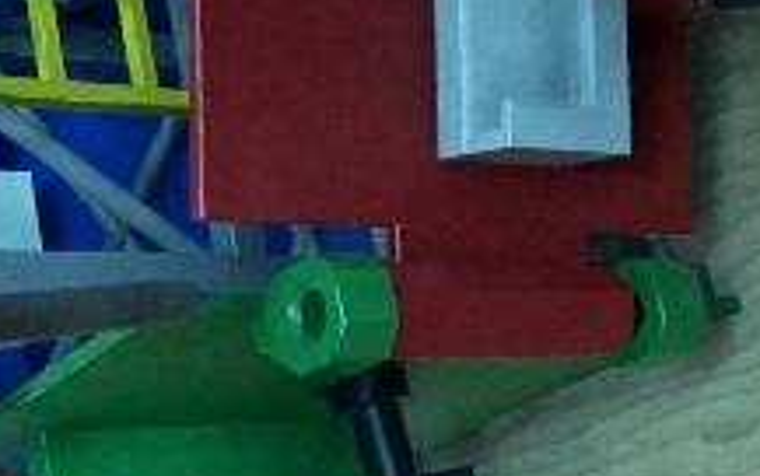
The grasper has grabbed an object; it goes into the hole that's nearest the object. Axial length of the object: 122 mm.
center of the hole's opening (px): (307, 314)
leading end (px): (201, 297)
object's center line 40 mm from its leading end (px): (26, 316)
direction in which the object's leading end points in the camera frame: [0.52, -0.06, 0.85]
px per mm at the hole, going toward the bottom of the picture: 7.0
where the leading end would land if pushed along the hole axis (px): (320, 297)
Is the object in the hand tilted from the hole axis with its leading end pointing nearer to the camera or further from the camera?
further
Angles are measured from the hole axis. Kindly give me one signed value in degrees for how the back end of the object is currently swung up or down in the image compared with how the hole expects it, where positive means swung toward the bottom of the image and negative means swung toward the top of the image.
+3°
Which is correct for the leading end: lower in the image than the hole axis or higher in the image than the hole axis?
higher
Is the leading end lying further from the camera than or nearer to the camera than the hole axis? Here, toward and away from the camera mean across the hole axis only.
nearer
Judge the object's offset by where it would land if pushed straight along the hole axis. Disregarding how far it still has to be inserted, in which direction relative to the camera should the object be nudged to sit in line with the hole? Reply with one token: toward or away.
away
